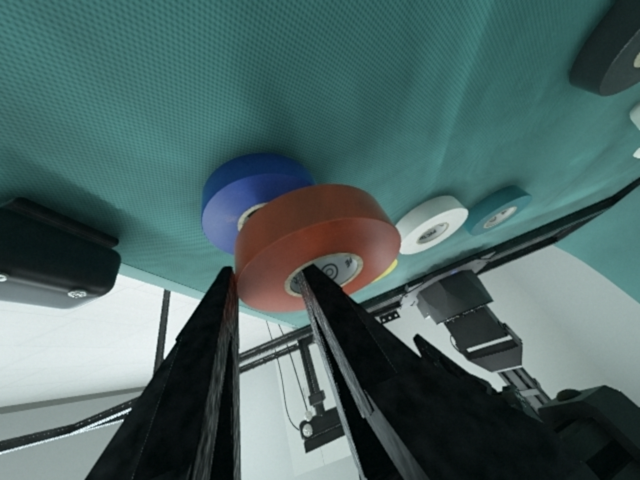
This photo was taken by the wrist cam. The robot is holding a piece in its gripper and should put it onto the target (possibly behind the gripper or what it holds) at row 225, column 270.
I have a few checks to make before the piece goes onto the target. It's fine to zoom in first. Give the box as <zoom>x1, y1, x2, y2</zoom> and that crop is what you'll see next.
<zoom>130, 0, 500, 370</zoom>
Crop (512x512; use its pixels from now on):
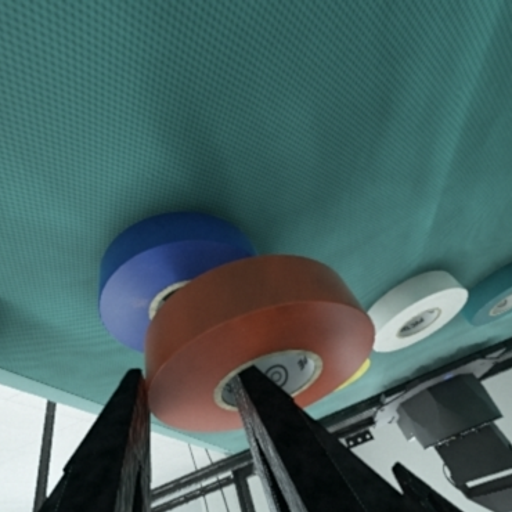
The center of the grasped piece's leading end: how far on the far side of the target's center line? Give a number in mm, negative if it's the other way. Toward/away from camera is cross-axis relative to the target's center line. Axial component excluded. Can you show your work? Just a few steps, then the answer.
Leading end at (254, 339), target at (194, 311)
Gap along the axis ≈ 28.7 mm
Pushed straight on, it lands at (234, 286)
Its miss has a component of 13.4 px towards the camera
Scale that way ≈ 1.57 px/mm
Offset = 13.4 / 1.57 = 8.5 mm
Answer: -8.5
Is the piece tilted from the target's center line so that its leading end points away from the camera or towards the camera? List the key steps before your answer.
Leading end at (254, 339)
10 mm back along its center line: (262, 361)
If it were straight, that would be at (262, 362)
The difference has a component of 0.6 px towards the camera
At about 1.34 px/mm, that's 0.6 / 1.34 = 0.4 mm
Its rear end leans asin(0.4 / 10) = 2° that way, so its leading end points away from the camera
Answer: away
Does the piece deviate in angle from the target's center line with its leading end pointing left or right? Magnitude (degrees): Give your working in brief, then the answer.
Leading end at (254, 339)
10 mm back along its center line: (262, 361)
If it were straight, that would be at (262, 362)
The difference has a component of 0.6 px left
At about 2.84 px/mm, that's 0.6 / 2.84 = 0.2 mm
Its rear end leans asin(0.2 / 10) = 1° that way, so its leading end points right
Answer: right, 1°
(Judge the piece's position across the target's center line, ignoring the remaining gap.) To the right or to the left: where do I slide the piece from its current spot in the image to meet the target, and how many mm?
To the left, 19.7 mm
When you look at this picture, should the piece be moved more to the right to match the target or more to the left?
left
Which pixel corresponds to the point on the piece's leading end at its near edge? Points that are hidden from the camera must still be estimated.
(241, 257)
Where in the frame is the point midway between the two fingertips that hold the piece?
(188, 375)
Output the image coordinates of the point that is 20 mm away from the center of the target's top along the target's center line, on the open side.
(203, 348)
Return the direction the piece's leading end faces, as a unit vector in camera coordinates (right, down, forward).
[-0.29, -0.76, 0.58]
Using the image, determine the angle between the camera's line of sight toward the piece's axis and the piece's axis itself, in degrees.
55°
